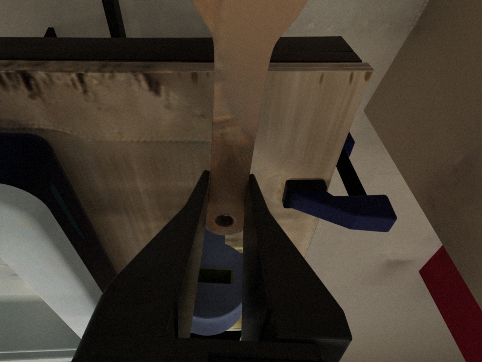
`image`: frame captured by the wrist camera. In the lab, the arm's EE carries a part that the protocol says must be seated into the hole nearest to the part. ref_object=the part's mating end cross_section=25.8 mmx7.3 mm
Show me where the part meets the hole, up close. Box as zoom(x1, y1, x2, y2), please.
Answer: zoom(80, 80, 310, 310)
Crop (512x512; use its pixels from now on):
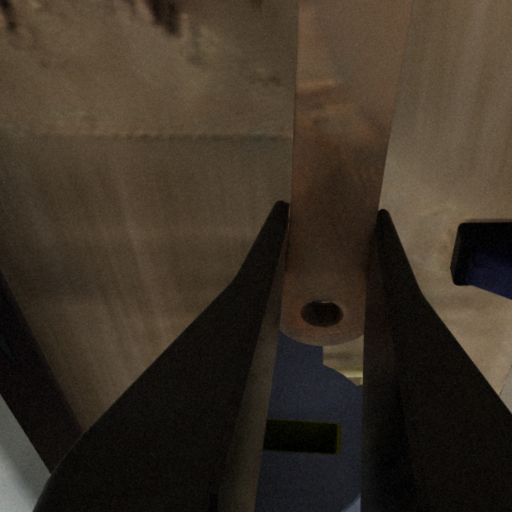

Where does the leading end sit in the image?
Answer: (319, 335)

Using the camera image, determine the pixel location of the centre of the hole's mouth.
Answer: (289, 435)

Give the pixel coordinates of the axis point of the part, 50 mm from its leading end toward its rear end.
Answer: (336, 184)

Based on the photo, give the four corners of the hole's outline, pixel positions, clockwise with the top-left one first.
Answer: (243, 418), (337, 423), (336, 453), (238, 448)

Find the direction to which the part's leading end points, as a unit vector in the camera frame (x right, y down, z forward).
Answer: [-0.11, 0.72, 0.69]

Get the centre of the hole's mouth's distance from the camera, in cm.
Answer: 19.9 cm

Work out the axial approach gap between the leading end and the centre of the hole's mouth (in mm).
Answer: 41.7 mm

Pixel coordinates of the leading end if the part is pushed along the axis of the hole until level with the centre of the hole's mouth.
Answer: (312, 418)

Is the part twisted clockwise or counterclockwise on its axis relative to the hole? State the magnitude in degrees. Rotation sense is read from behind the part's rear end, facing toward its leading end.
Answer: 0°

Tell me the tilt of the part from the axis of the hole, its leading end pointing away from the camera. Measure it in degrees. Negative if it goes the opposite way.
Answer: -1

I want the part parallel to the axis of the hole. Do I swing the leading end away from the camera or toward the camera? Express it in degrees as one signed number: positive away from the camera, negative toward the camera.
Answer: 1

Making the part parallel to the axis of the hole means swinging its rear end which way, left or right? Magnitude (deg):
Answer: left, 1°

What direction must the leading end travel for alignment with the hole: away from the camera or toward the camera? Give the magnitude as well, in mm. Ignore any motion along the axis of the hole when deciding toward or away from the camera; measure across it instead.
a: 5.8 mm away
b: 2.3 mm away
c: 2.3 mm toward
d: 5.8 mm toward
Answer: d

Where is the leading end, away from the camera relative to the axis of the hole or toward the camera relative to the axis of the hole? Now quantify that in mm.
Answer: away, 5.8 mm
